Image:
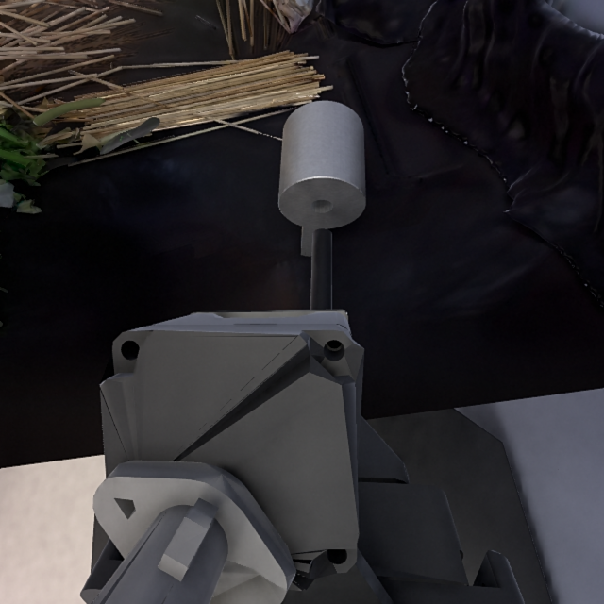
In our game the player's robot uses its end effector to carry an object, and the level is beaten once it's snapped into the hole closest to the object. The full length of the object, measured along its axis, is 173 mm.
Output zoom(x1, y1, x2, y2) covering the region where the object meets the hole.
zoom(270, 180, 400, 310)
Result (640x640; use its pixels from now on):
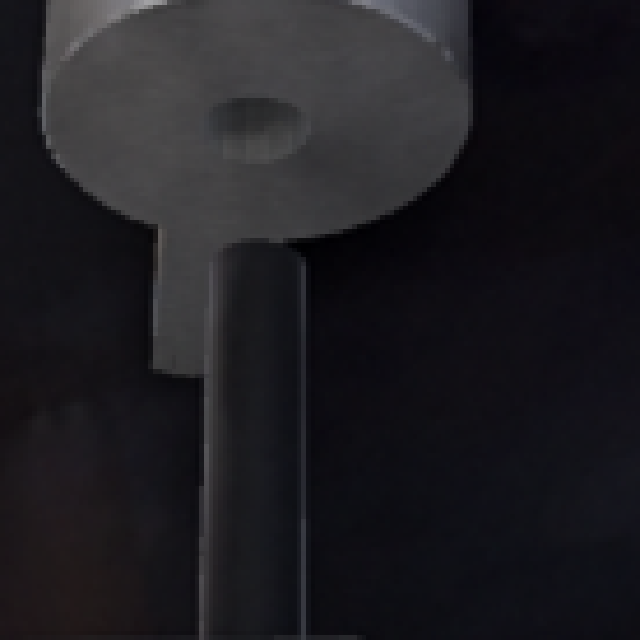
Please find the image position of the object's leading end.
(257, 267)
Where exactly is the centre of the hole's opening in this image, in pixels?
(254, 130)
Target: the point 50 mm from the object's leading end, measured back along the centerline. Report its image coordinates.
(250, 631)
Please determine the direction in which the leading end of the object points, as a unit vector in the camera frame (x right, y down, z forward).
[0.04, -0.92, 0.38]
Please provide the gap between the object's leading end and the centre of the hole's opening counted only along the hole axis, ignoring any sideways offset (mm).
20.4 mm
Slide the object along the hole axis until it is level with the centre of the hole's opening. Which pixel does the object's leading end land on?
(259, 130)
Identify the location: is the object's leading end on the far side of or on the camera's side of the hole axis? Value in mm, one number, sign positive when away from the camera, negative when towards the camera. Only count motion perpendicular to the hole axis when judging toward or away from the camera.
0.0
